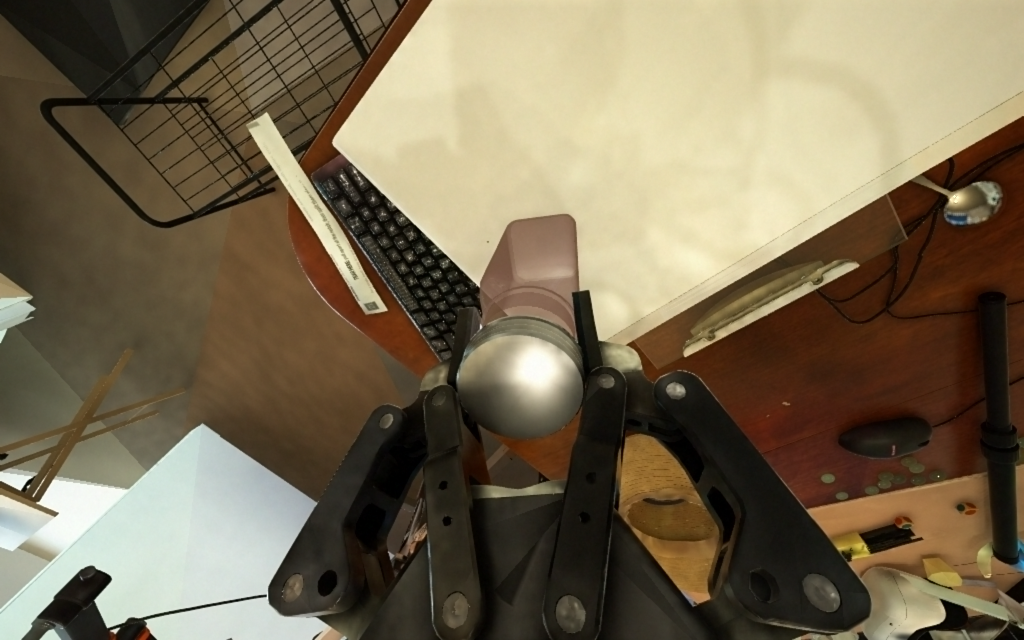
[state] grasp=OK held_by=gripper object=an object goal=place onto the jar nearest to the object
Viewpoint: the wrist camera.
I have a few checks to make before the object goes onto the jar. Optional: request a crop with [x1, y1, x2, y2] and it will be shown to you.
[460, 300, 630, 470]
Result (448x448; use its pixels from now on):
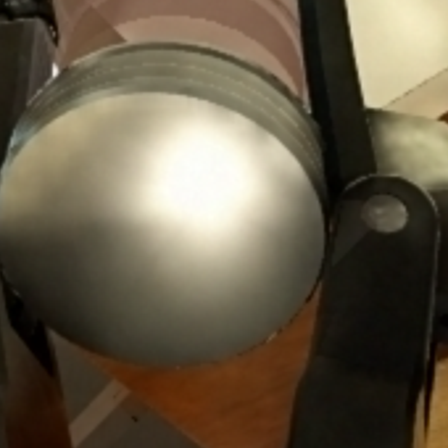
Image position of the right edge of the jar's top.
(304, 143)
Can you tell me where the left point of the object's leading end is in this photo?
(5, 168)
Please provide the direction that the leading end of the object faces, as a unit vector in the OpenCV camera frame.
[0.10, -0.43, 0.90]
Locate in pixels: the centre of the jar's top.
(172, 129)
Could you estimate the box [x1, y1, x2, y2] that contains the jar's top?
[45, 16, 302, 225]
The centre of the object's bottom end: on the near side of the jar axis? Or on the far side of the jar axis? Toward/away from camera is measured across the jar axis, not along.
Far side
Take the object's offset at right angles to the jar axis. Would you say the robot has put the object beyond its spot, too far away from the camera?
Yes
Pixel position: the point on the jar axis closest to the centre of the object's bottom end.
(167, 177)
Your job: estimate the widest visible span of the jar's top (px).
258 px
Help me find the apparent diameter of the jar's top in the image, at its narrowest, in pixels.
209 px
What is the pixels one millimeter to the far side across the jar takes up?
5.6
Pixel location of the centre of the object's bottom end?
(167, 187)
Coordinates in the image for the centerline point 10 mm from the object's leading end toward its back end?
(161, 232)
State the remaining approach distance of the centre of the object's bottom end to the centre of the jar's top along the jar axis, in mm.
10.6 mm
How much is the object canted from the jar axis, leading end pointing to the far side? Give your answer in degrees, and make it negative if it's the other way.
7
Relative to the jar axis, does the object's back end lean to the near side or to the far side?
Near side
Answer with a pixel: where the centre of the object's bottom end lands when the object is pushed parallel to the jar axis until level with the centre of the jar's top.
(172, 139)
